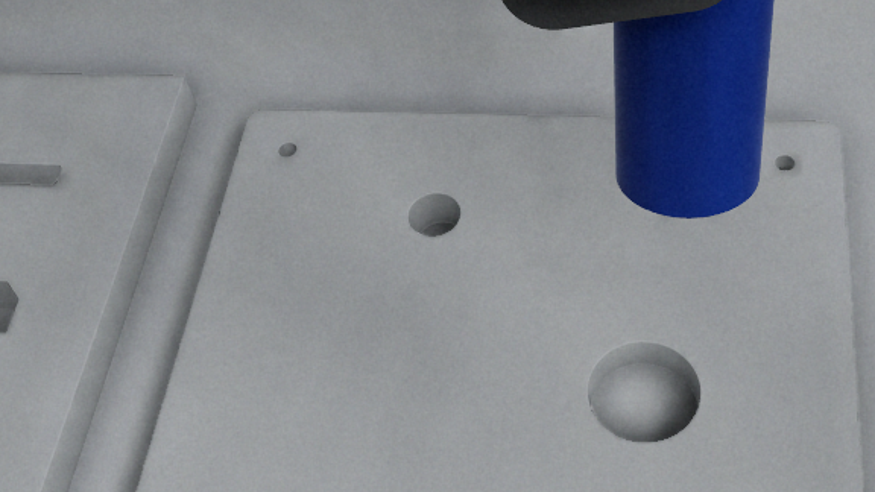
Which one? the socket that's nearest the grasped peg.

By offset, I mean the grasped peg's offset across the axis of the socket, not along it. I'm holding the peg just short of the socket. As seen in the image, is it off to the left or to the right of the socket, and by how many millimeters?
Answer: To the right, 4.9 mm
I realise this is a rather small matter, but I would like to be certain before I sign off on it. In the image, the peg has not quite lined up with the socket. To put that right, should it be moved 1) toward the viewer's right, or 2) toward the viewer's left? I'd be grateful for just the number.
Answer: 2
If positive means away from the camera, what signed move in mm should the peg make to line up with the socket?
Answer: +1.5 mm
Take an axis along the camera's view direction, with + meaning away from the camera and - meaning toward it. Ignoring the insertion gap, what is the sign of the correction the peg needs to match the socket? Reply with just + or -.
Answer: +
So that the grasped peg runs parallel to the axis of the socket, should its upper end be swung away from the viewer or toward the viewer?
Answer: Toward
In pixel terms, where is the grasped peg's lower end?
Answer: (687, 176)
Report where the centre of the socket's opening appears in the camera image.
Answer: (643, 390)
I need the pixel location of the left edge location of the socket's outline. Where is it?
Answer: (588, 387)
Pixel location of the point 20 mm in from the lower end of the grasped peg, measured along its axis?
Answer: (691, 23)
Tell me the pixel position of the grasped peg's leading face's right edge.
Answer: (759, 177)
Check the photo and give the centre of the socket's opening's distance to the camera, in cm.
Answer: 18.6 cm
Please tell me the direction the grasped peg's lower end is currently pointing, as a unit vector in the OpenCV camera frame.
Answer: [0.08, 0.76, 0.64]
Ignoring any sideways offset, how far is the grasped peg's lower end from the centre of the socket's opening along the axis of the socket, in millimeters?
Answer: 57.0 mm
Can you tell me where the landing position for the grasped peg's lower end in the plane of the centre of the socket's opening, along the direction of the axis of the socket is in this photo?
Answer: (675, 400)
